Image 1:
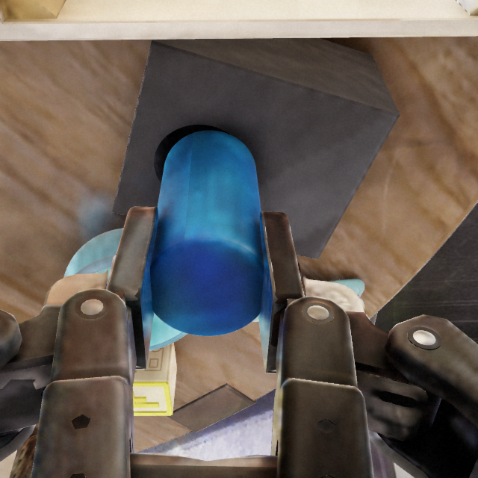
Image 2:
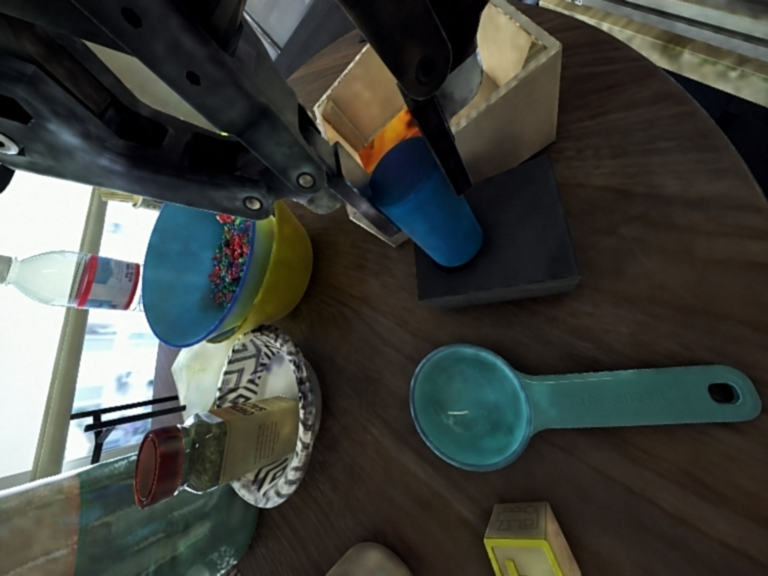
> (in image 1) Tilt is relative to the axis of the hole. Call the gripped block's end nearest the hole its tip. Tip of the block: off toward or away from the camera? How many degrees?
Away, 7°
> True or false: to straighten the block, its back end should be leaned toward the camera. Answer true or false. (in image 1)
false
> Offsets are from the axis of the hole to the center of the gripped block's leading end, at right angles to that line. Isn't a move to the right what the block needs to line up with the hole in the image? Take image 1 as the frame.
No
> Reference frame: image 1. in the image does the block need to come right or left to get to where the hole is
left
